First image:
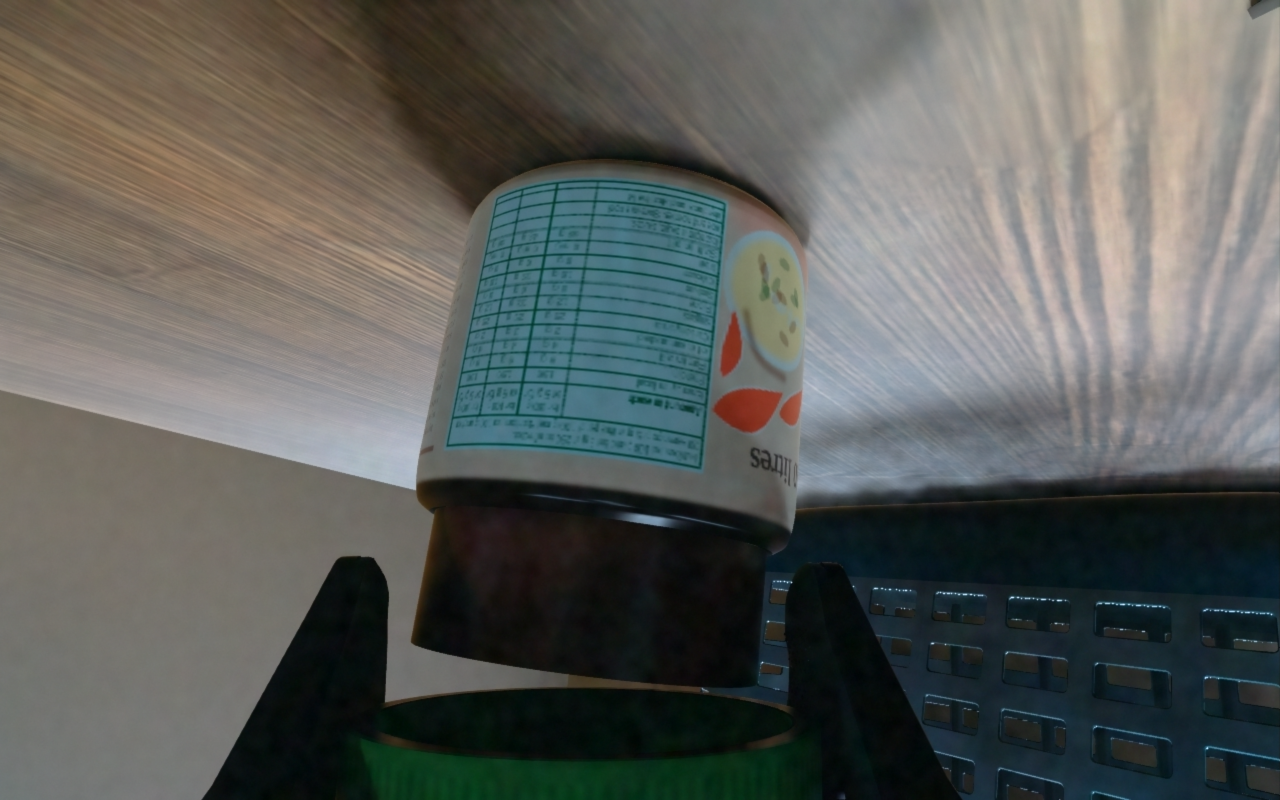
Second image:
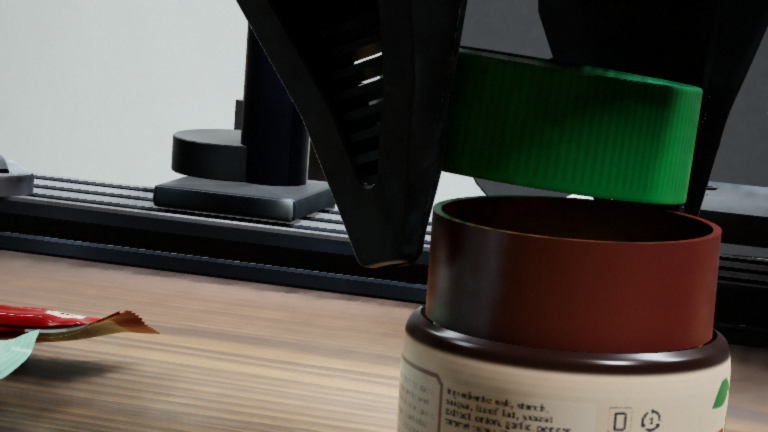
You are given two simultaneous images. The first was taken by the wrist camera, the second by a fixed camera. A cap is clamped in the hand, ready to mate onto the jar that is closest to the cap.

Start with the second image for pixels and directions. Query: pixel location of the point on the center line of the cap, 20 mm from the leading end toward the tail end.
(541, 81)
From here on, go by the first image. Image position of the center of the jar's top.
(584, 660)
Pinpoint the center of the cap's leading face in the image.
(585, 712)
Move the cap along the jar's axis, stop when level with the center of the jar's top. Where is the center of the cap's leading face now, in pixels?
(591, 670)
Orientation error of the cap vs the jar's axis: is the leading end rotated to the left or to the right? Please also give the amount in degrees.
Left, 6 deg
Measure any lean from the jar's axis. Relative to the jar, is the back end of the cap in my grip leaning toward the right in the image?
Yes
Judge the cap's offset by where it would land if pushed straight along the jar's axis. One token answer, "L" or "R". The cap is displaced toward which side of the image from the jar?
R
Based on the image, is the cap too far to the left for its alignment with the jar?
No
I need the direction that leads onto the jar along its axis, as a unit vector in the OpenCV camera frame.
[0.12, -0.96, 0.25]
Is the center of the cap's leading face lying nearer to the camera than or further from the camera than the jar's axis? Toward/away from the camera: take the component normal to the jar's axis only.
Nearer
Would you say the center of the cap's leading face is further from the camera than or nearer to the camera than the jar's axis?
Nearer
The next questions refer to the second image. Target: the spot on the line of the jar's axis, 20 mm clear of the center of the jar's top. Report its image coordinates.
(584, 120)
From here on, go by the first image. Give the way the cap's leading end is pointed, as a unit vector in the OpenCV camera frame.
[0.01, -0.97, 0.24]
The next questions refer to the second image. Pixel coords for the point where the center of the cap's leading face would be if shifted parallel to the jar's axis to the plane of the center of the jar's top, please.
(523, 203)
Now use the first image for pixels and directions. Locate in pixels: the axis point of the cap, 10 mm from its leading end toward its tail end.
(583, 786)
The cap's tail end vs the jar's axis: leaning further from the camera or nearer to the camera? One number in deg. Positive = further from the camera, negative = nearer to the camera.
1
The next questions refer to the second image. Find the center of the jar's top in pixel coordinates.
(576, 218)
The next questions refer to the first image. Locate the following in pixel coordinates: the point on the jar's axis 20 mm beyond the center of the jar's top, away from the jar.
(568, 785)
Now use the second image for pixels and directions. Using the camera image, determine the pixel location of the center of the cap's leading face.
(525, 175)
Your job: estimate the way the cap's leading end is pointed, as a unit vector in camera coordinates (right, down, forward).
[-0.16, 0.98, 0.10]
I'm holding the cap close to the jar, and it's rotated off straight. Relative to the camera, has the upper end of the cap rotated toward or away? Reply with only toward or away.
away
